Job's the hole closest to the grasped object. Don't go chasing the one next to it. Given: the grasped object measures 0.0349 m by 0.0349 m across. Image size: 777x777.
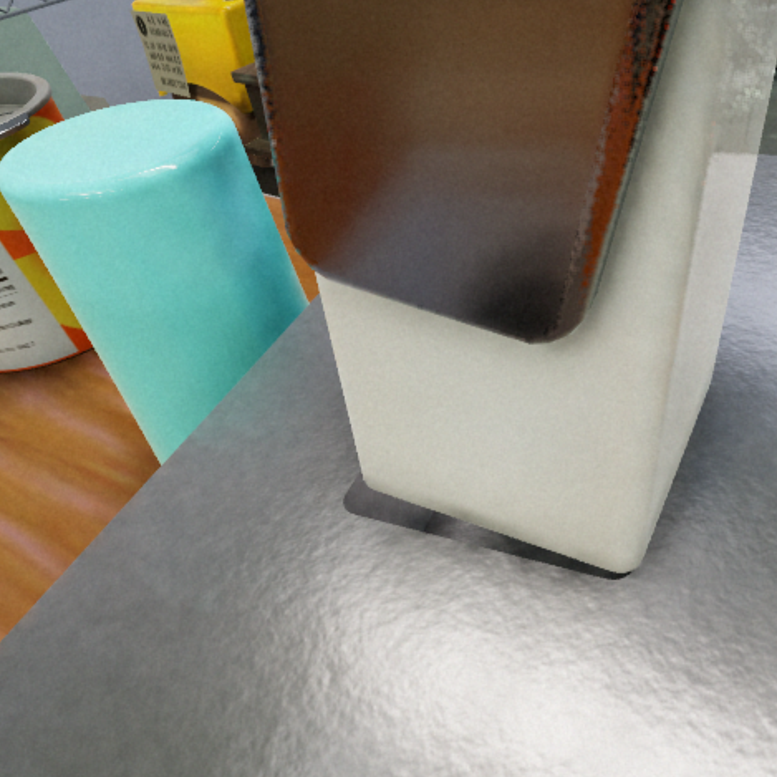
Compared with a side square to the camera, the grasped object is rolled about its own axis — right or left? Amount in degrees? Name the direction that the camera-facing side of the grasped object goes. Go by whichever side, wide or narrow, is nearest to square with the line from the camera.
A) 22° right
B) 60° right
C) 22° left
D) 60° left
C
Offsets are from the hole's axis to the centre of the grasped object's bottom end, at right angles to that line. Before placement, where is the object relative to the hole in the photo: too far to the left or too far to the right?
It's too far to the right.
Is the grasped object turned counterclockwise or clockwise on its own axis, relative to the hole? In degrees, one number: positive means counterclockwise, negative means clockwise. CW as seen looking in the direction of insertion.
-6
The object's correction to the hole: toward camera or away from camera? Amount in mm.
Away from camera, 1.7 mm.
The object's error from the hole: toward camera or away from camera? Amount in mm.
Toward camera, 1.7 mm.
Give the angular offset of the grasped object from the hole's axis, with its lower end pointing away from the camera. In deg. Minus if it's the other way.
1
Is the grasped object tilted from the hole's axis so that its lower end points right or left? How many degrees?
0°
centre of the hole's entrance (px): (521, 438)
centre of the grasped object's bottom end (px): (543, 431)
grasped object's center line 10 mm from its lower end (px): (543, 369)
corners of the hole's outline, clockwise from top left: (446, 338), (684, 375), (630, 585), (335, 509)
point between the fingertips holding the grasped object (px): (523, 185)
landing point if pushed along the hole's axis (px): (542, 446)
